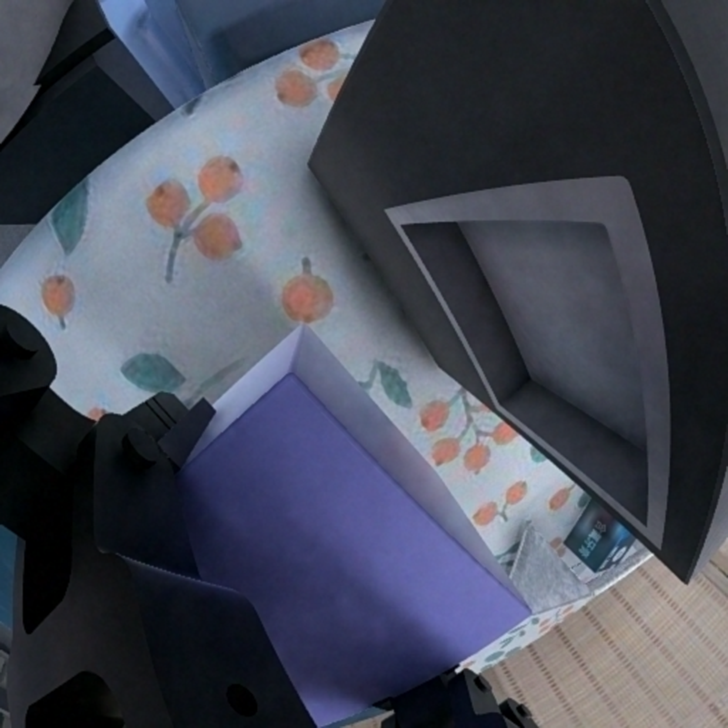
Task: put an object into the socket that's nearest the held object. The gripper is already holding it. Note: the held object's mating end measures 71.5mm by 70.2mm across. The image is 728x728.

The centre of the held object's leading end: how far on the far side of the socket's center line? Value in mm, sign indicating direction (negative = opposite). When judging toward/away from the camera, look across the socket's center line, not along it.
1.3
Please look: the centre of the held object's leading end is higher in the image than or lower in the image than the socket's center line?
Higher
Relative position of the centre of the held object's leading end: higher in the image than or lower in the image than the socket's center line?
Higher
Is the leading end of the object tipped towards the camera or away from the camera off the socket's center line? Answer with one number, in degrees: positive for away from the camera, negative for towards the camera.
-2
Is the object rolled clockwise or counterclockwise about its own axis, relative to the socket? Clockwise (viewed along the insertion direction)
Counterclockwise
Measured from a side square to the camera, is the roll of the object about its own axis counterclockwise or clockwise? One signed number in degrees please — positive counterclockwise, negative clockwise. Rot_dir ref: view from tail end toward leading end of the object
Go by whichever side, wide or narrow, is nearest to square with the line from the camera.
-27
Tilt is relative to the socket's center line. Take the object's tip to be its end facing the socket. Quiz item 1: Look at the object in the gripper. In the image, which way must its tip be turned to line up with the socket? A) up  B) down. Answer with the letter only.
B
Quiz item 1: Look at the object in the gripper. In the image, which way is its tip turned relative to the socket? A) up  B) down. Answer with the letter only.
A
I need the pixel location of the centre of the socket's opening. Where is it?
[526, 361]
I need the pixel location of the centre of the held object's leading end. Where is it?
[402, 447]
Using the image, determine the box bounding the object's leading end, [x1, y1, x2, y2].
[289, 320, 535, 613]
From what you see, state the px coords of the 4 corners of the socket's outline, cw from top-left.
[399, 224], [603, 218], [647, 528], [499, 404]
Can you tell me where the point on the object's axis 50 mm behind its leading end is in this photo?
[256, 558]
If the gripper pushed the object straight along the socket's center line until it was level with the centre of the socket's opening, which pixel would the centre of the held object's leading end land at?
[521, 357]
